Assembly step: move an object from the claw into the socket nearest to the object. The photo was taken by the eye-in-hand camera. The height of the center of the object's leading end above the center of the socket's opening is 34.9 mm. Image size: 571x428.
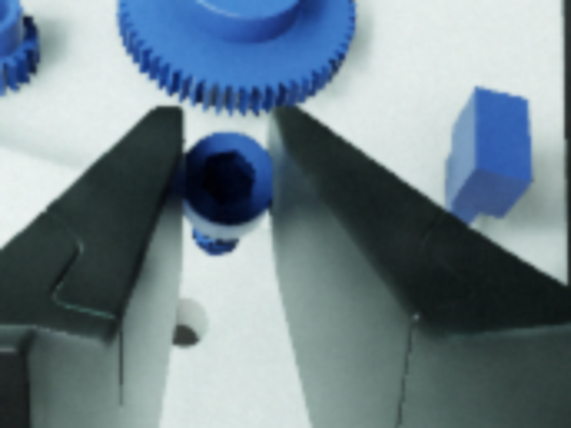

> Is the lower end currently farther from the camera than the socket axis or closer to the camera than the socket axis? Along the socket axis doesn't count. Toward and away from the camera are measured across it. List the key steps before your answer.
Lower end at [216, 229], socket at [184, 321]
Gap along the axis ≈ 34.9 mm
Pushed straight in, it lands at [196, 313]
Its miss has a component of 10.9 px farther from the camera
Scale that way ≈ 5.43 px/mm
Offset = 10.9 / 5.43 = 2.0 mm
=> Farther
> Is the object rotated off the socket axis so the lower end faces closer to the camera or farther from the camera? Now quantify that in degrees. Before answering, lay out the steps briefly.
If it were straight, the object would be seen about 26° from end-on
It's seen about 14° from end-on
Its rear end leans 26 - 14 = 12° closer to the camera, so its lower end points farther from the camera
=> 12° farther
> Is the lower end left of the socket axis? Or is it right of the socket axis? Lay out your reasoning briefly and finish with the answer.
Lower end at [216, 229], socket at [184, 321]
Gap along the axis ≈ 34.9 mm
Pushed straight in, it lands at [196, 313]
Its miss has a component of 10.0 px right
Scale that way ≈ 5.39 px/mm
Offset = 10.0 / 5.39 = 1.9 mm
=> Right
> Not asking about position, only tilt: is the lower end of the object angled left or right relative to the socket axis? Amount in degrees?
1° right
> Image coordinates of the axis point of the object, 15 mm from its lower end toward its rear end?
[222, 203]
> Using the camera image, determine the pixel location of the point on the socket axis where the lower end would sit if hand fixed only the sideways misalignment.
[202, 238]
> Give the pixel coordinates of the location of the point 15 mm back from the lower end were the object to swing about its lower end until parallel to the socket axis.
[228, 182]
